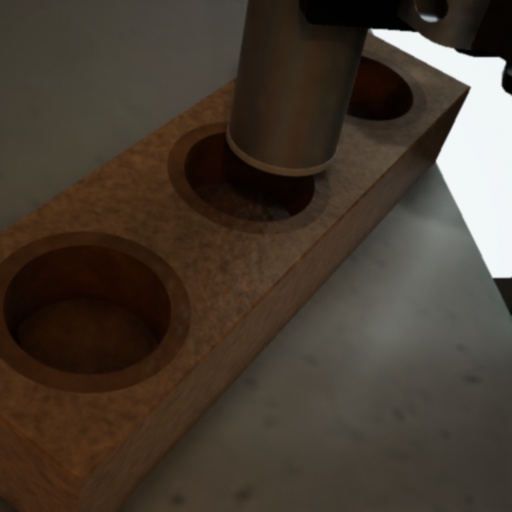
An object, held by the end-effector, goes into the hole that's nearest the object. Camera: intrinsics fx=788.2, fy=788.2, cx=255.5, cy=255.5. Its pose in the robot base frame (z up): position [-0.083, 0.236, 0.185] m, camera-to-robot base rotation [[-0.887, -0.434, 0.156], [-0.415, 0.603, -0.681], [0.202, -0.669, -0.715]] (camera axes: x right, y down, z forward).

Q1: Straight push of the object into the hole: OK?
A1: No. Tilt the object's top 4 degrees to the right and 4 degrees toward the viewer, pivoting on its lower end. Move the object 6 mm to the left and 9 mm toward the viewer. Then slide it straight in.
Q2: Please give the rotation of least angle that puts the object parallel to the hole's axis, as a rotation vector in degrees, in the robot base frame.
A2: [-3, -4, 0]
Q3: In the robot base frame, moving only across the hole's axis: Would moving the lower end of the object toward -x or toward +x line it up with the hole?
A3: +x
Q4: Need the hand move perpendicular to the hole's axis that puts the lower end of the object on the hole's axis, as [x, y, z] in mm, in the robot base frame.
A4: [3.9, 10.5, 0.0]
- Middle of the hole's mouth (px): (250, 174)
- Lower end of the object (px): (281, 142)
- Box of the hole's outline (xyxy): [184, 131, 314, 221]
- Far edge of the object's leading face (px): (289, 114)
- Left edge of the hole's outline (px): (185, 156)
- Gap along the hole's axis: 7 mm
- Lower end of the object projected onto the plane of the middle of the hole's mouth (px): (276, 161)
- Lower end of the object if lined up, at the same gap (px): (255, 155)
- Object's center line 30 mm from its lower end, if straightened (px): (307, 55)
